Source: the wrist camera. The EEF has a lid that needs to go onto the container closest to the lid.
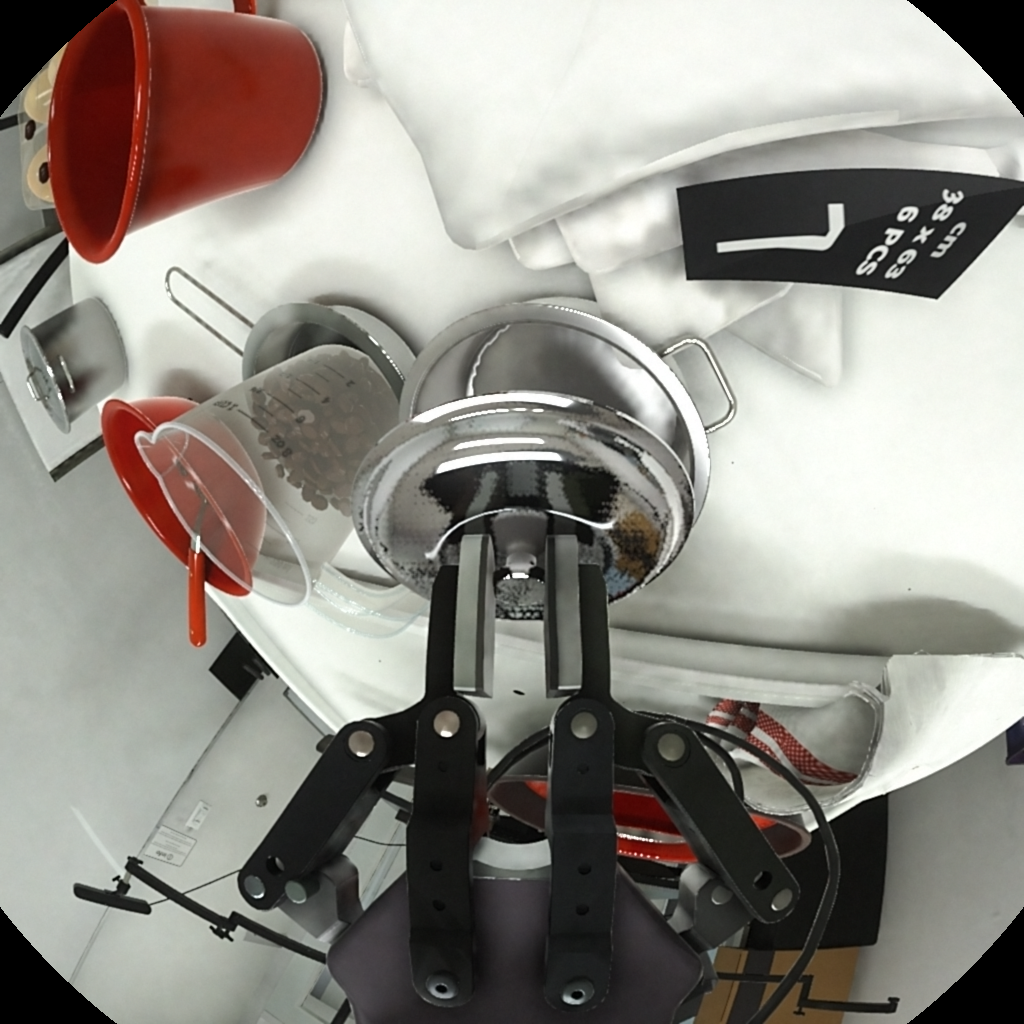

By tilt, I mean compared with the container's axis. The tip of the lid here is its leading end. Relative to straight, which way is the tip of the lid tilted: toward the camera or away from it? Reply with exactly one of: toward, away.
toward

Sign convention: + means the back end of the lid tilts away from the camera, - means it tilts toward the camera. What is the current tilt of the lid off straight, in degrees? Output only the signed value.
+2

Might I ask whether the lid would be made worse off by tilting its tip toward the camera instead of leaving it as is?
Yes

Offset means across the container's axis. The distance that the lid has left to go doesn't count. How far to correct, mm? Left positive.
4.2 mm

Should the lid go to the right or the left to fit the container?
It should go to the left.

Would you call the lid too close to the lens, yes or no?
No

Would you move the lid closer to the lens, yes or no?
Yes

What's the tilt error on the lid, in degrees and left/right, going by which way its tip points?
20° left

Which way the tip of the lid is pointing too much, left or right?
It points too much to the left.
